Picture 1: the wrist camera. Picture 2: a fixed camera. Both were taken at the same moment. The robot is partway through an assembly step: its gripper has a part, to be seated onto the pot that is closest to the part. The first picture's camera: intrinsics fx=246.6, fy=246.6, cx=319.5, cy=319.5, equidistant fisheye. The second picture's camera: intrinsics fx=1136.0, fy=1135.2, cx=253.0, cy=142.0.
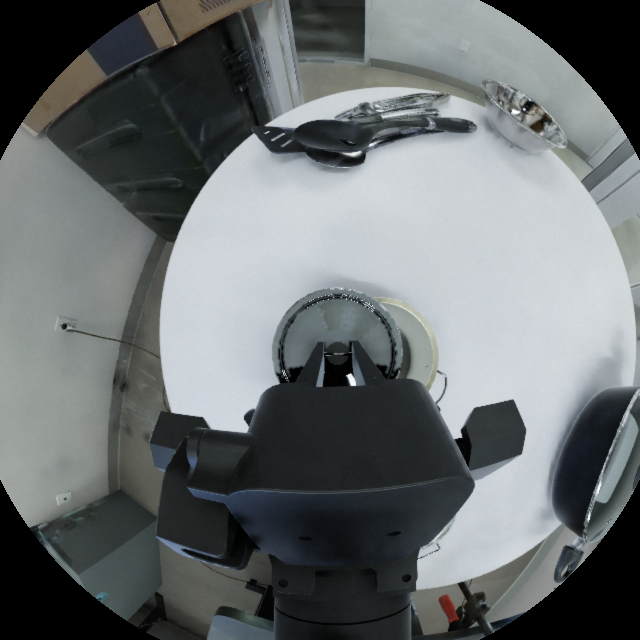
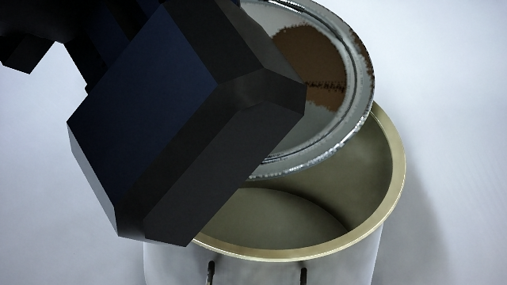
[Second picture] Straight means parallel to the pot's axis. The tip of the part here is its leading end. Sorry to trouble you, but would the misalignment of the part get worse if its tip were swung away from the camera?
Yes
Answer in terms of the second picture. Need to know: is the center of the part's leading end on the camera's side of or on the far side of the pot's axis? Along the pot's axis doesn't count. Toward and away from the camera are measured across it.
Far side
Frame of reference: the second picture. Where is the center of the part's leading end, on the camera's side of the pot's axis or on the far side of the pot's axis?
Far side
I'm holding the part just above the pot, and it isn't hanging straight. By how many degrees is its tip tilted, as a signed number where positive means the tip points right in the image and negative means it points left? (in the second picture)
2°
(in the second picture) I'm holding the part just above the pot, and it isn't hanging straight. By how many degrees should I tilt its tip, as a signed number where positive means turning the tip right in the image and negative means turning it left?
-2°
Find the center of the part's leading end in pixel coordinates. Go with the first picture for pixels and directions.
(337, 353)
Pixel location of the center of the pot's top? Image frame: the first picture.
(380, 358)
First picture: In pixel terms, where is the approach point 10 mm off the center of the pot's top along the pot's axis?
(383, 358)
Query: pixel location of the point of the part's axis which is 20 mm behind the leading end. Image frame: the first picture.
(338, 354)
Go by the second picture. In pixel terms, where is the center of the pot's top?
(268, 150)
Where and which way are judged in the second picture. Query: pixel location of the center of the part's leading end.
(238, 77)
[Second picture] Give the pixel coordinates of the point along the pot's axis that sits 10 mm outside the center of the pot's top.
(270, 130)
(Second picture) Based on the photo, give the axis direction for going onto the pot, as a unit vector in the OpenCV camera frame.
[-0.06, 0.70, 0.71]
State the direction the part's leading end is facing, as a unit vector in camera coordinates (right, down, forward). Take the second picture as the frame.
[-0.02, 0.66, 0.75]
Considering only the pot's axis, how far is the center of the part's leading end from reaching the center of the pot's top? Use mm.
5 mm
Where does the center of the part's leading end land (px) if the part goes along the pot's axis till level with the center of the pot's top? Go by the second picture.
(238, 87)
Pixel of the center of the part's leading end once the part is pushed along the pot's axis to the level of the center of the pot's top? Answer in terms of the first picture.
(337, 353)
